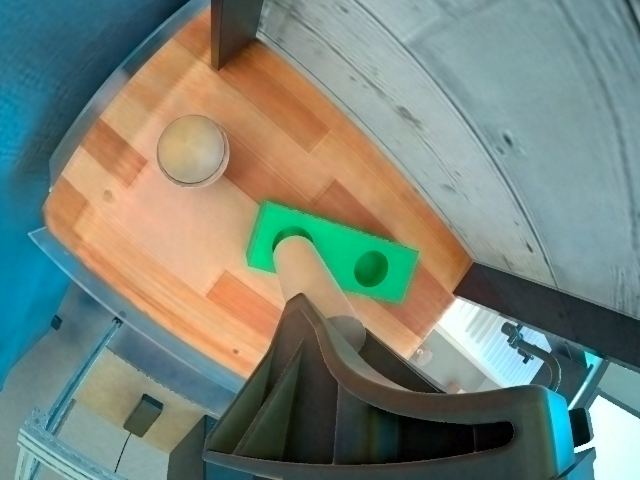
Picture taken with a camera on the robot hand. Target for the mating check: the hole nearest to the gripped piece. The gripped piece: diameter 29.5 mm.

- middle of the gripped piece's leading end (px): [294, 256]
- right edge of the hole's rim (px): [313, 246]
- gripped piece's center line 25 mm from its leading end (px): [302, 273]
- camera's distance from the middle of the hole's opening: 21.4 cm
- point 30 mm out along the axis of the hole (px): [302, 256]

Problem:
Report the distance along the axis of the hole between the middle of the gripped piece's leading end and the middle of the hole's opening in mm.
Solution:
Can't tell exactly from this far: probably 3 to 25 mm. A closer look would help.
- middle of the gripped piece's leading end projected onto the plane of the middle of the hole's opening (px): [291, 252]

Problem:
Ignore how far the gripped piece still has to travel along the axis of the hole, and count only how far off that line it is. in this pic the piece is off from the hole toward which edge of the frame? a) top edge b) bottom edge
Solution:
b

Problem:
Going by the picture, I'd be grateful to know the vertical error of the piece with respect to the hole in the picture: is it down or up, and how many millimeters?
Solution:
Down, 3.7 mm

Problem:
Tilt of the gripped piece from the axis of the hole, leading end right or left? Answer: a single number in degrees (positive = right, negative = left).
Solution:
1

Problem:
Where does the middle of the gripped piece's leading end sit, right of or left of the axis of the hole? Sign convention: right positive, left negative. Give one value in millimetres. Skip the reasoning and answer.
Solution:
-1.5

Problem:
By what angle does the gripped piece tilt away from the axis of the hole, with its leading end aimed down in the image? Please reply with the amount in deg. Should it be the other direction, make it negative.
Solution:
-12

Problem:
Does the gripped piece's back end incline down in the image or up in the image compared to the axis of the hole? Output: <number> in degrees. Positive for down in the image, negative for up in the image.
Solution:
12
